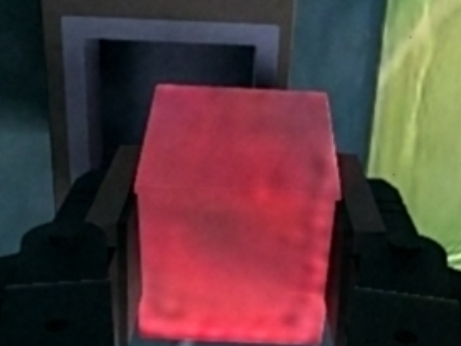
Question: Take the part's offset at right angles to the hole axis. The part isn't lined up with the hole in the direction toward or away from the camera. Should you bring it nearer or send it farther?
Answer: Nearer
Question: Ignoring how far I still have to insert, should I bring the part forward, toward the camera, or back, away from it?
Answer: I should bring it forward.
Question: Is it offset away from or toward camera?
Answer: Away
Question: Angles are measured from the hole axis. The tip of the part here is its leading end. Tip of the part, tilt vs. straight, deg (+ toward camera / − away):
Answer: 6°
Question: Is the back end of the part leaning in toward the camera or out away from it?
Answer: away
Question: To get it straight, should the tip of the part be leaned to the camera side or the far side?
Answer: Lean it 6° to the far side.
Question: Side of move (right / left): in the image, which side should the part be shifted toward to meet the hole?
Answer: Left
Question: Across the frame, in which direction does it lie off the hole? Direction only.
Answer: right
